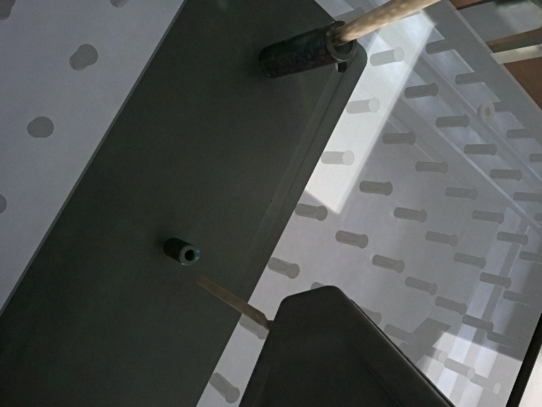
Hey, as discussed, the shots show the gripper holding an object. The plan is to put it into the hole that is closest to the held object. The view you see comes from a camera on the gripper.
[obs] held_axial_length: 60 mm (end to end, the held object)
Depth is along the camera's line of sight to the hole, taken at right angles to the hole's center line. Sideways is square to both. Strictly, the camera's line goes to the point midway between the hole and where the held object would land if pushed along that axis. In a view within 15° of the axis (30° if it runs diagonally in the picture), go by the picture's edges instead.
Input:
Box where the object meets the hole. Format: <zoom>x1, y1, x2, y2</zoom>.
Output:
<zoom>100, 220, 250, 370</zoom>
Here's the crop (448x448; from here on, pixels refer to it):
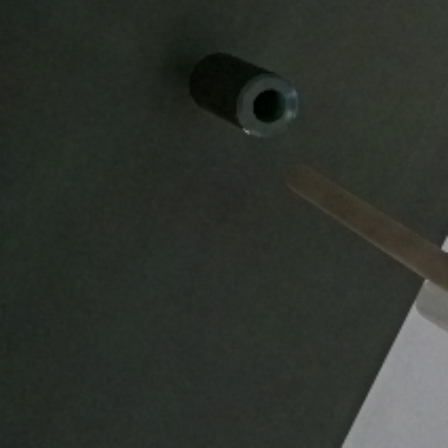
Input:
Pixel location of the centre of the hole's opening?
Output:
(269, 106)
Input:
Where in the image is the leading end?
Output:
(297, 176)
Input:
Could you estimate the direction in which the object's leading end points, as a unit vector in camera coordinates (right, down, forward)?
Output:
[-0.51, -0.12, 0.85]
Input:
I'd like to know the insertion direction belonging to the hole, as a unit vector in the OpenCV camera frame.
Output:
[-0.51, -0.09, 0.86]
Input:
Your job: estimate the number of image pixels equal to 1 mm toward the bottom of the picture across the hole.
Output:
10.3
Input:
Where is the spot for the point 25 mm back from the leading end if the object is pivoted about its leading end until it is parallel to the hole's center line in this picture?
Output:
(439, 254)
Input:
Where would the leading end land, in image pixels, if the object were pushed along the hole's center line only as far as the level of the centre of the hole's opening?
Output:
(203, 124)
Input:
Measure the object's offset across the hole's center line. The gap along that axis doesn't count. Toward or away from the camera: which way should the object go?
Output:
Away from the camera
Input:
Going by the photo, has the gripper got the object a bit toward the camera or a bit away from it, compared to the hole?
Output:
A bit toward the camera, 5.2 mm.
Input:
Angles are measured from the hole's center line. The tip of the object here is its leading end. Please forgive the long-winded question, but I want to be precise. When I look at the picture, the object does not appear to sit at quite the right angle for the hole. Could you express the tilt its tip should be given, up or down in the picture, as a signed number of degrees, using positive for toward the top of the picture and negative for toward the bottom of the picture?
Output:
-2°
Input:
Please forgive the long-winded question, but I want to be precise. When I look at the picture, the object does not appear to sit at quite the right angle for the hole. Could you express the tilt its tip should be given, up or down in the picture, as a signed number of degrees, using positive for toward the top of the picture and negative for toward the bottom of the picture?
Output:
-2°
